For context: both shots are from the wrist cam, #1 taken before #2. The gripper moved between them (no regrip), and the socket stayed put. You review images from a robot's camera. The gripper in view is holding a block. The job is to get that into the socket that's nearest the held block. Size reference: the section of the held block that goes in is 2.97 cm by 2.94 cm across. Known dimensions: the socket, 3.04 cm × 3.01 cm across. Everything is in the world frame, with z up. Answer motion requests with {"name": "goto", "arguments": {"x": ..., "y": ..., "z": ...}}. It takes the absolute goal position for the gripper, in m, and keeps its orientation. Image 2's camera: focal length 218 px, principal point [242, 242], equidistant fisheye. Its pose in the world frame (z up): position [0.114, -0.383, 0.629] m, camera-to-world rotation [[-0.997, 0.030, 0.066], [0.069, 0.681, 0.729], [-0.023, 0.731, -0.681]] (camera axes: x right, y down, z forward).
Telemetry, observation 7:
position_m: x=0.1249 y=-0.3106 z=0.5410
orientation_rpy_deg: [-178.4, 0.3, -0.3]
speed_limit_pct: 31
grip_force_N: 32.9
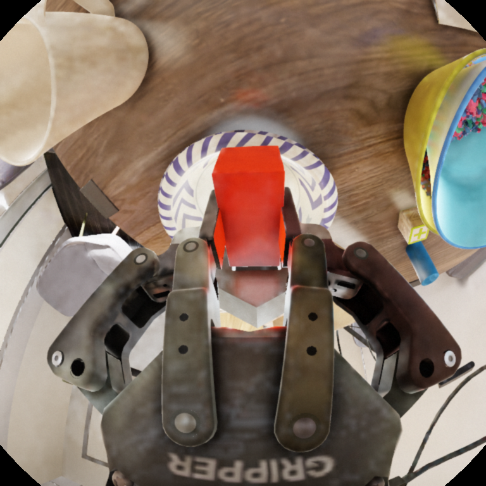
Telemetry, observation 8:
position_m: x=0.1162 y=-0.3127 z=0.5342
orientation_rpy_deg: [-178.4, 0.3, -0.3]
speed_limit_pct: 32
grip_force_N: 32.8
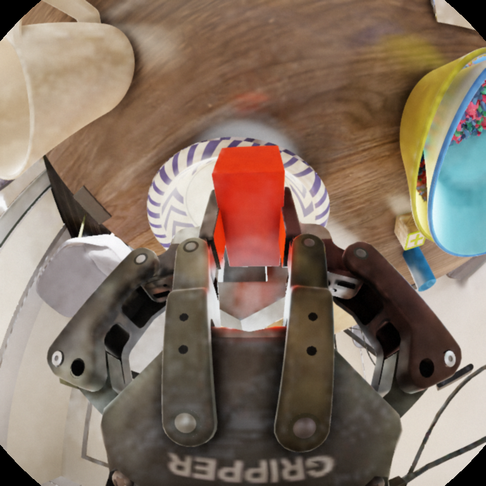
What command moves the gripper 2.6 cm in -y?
{"name": "goto", "arguments": {"x": 0.1162, "y": -0.3387, "z": 0.5342}}
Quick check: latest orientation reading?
[-178.4, 0.3, -0.3]
